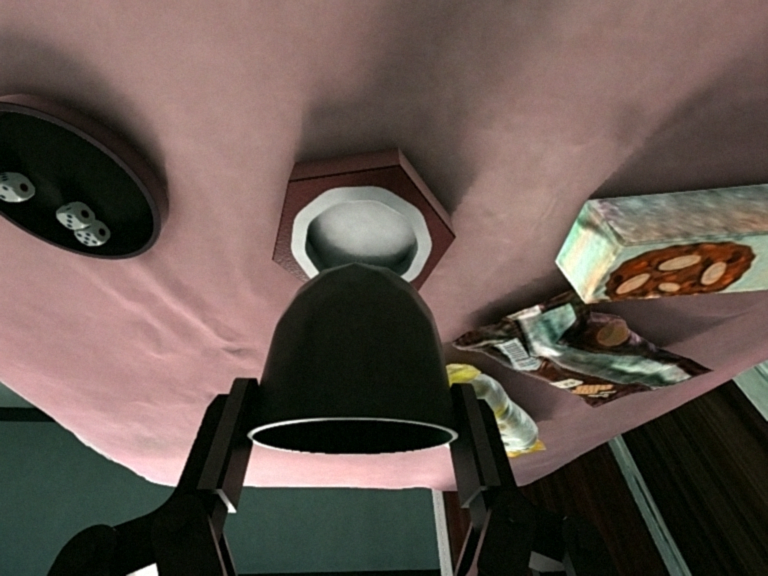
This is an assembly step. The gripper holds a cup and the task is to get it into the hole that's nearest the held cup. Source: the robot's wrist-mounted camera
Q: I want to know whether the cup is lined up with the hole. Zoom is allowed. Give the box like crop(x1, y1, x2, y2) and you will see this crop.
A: crop(160, 110, 570, 520)
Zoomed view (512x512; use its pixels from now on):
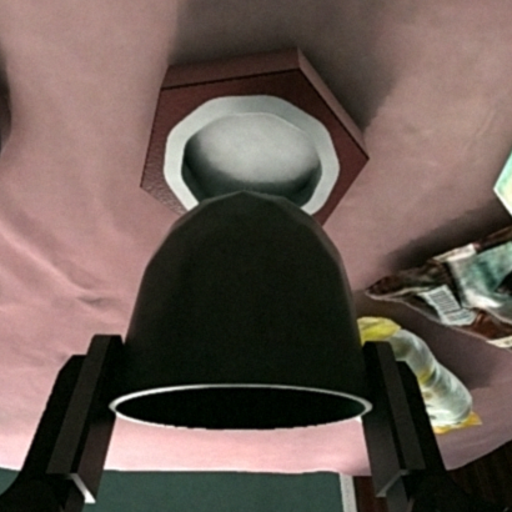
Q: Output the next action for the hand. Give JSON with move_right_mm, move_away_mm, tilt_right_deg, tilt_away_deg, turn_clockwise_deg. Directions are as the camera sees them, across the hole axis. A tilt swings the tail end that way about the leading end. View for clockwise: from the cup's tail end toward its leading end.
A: {"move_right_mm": 0.0, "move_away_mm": -1.3, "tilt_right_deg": 0, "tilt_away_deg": -10, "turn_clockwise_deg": 0}
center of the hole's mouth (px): (251, 174)
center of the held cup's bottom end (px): (249, 225)
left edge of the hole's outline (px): (180, 170)
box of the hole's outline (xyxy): [181, 112, 321, 222]
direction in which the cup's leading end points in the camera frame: [-0.01, -0.83, 0.56]
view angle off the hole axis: 39.2°
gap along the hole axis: 30.6 mm
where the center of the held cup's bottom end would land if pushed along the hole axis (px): (251, 176)
